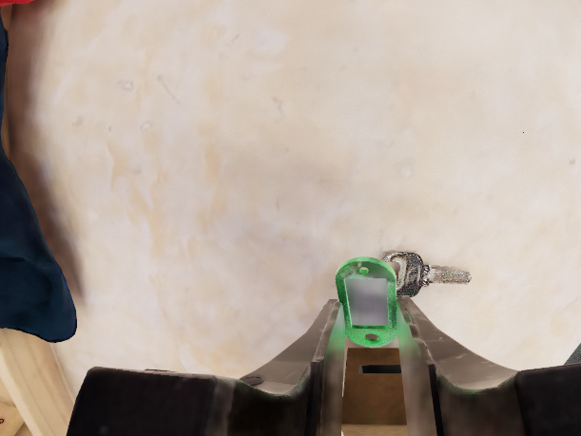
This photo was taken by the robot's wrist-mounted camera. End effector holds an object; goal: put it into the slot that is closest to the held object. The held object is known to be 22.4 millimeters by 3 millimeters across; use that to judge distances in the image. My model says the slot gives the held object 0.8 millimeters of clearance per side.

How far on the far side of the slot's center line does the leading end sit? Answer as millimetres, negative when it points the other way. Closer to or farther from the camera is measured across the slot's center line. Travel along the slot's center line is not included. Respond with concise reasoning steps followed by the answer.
Leading end at x=372, y=345, slot at x=387, y=369
Gap along the axis ≈ 16.1 mm
Pushed straight in, it lands at x=374, y=363
Its miss has a component of 6.6 px away from the camera
Scale that way ≈ 1.85 px/mm
Offset = 6.6 / 1.85 = 3.6 mm
Answer: 3.6
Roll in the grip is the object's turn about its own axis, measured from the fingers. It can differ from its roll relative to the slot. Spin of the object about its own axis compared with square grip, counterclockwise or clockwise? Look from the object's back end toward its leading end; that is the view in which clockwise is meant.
Clockwise
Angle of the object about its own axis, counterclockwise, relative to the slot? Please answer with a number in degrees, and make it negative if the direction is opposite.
-1
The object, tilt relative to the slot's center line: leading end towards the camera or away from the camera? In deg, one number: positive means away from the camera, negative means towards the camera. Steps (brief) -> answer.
Leading end at x=372, y=345
30 mm back along its center line: x=367, y=297
If it were straight, that would be at x=367, y=301
The difference has a component of 4.4 px away from the camera
At about 2.05 px/mm, that's 4.4 / 2.05 = 2.1 mm
Its back end leans asin(2.1 / 30) = 4° that way, so its leading end points towards the camera
Answer: -4
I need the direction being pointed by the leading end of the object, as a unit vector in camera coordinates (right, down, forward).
[0.11, 0.76, 0.64]
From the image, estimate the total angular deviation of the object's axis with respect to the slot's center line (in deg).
4
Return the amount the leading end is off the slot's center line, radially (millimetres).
6.7
